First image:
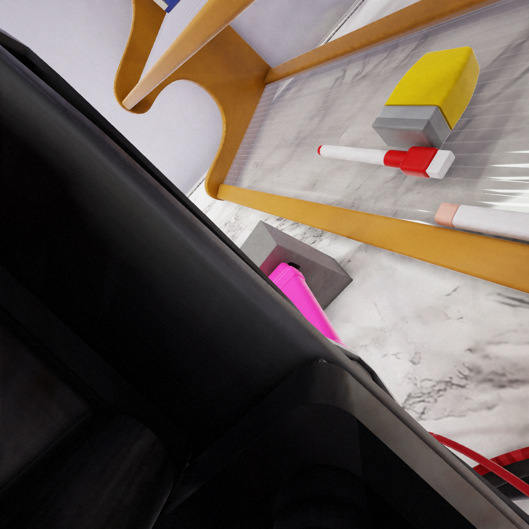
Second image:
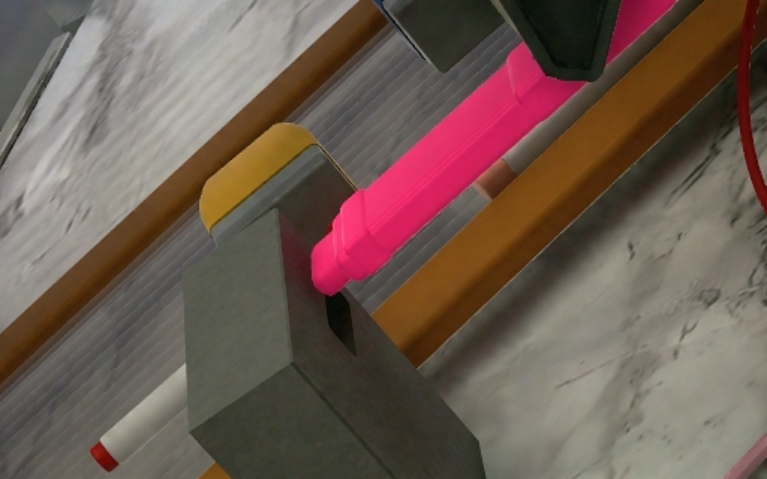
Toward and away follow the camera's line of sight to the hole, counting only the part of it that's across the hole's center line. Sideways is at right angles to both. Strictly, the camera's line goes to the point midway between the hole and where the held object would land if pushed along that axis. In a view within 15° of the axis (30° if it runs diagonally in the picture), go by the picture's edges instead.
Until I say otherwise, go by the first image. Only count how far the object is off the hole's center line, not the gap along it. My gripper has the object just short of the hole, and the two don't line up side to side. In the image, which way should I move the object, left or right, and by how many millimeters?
Right, 1.6 mm
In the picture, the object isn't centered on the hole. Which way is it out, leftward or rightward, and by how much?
Leftward, 1.6 mm
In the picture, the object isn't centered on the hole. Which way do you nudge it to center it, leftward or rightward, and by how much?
Rightward, 1.6 mm
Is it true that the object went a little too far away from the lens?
No
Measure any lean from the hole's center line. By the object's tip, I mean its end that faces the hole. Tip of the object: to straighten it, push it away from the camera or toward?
Toward
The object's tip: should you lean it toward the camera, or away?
toward
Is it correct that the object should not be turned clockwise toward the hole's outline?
Yes
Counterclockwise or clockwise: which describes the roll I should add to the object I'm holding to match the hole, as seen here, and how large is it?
Counterclockwise, 4°.
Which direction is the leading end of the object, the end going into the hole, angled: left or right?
right
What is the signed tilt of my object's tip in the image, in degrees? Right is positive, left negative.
3°
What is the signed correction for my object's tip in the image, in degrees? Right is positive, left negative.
-3°
